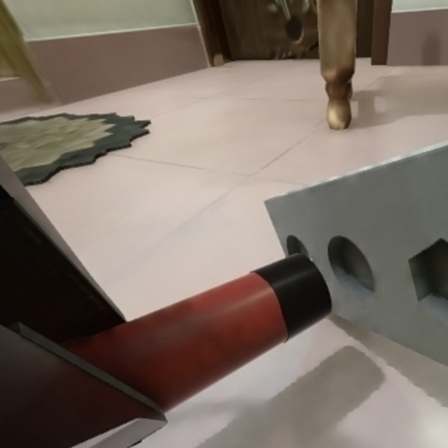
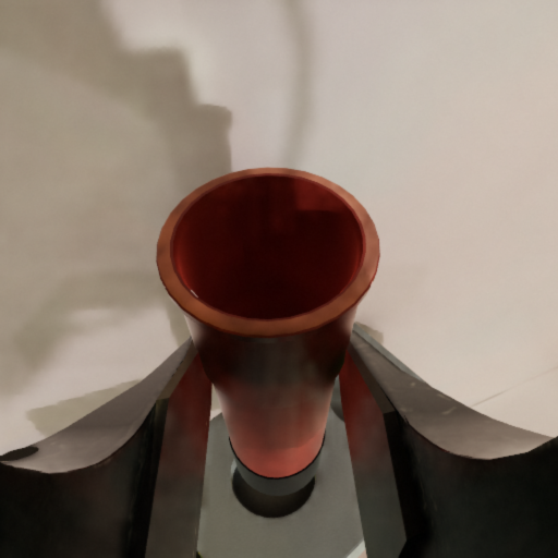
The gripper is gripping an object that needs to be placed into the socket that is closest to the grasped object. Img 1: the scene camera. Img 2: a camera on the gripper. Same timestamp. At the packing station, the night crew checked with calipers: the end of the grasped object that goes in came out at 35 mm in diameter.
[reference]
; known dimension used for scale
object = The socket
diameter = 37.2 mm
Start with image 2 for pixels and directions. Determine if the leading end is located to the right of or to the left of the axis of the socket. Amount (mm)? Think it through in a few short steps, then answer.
Leading end at [277, 451], socket at [273, 473]
Gap along the axis ≈ 22.9 mm
Pushed straight in, it lands at [278, 472]
Its miss has a component of 5.8 px to the right
Scale that way ≈ 2.29 px/mm
Offset = 5.8 / 2.29 = 2.5 mm
Final answer: Right, 2.5 mm

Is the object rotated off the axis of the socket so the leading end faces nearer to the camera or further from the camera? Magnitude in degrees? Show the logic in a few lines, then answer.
If it were straight, the object would be seen about 23° from end-on
It's seen about 19° from end-on
Its tail end leans 23 - 19 = 4° nearer to the camera, so its leading end points further from the camera
Final answer: Further, 4°

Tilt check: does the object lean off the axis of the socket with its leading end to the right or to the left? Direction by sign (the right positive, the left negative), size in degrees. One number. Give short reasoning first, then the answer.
Leading end at [277, 451]
50 mm back along its center line: [275, 398]
If it were straight, that would be at [275, 388]
The difference has a component of 0.1 px to the left
At about 3.02 px/mm, that's 0.1 / 3.02 = 0.0 mm
Its tail end leans asin(0.0 / 50) = 0° that way
Final answer: 0
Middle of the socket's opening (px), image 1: [349, 269]
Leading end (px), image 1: [310, 286]
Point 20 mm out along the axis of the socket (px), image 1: [318, 286]
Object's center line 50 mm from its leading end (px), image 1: [210, 335]
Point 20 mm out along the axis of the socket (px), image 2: [271, 454]
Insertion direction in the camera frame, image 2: [0.02, 0.66, 0.75]
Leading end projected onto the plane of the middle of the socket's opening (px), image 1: [346, 266]
